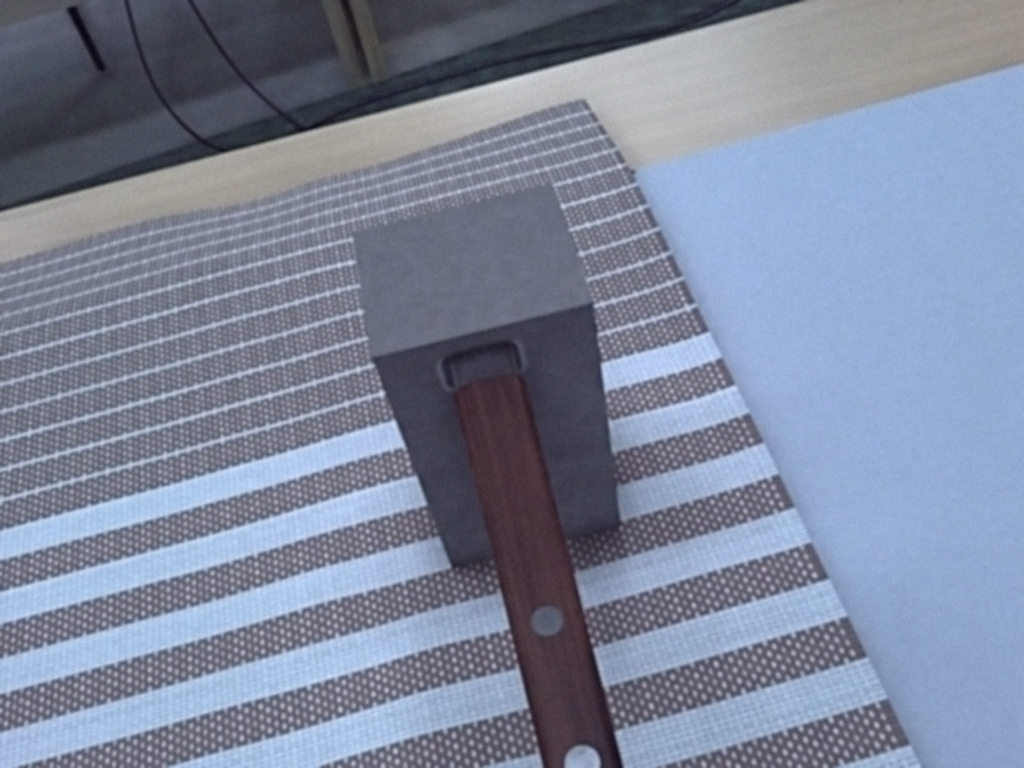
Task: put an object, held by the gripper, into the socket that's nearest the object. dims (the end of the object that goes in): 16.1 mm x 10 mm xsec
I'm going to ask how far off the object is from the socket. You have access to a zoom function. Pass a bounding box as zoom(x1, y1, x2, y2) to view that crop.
zoom(340, 220, 650, 530)
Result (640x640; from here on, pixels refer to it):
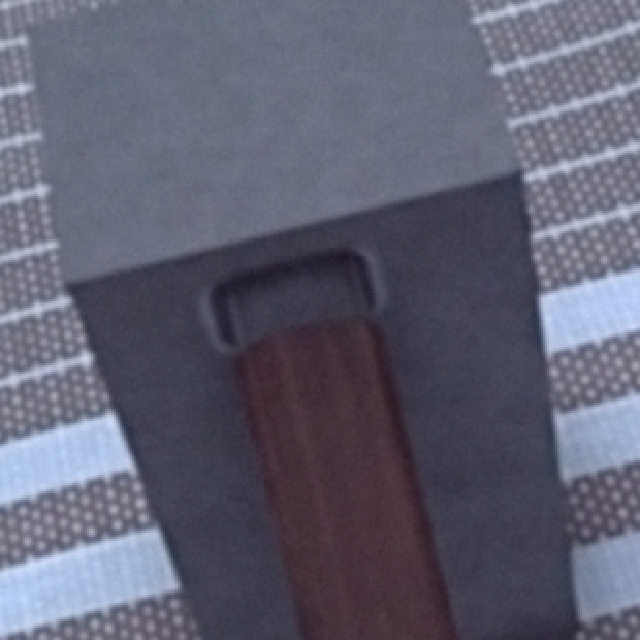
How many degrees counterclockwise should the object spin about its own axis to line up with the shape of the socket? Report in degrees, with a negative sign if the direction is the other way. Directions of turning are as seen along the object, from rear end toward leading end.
+1.3
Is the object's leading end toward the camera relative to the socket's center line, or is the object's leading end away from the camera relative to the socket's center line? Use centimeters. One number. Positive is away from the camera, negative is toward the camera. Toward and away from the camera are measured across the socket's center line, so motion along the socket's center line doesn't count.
+0.51
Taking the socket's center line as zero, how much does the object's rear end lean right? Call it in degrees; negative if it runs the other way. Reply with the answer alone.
+0.1
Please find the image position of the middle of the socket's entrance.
(292, 299)
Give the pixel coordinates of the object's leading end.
(308, 348)
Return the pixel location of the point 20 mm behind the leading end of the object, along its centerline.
(344, 494)
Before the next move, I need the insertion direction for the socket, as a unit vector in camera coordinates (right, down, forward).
[-0.20, -0.74, 0.64]
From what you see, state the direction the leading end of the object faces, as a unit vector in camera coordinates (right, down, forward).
[-0.20, -0.74, 0.64]
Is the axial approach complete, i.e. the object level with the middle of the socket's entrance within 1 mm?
No
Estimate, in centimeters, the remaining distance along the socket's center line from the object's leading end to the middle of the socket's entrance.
0.28 cm
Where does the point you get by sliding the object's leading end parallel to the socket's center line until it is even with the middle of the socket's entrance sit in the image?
(303, 329)
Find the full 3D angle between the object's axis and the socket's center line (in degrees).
0.2
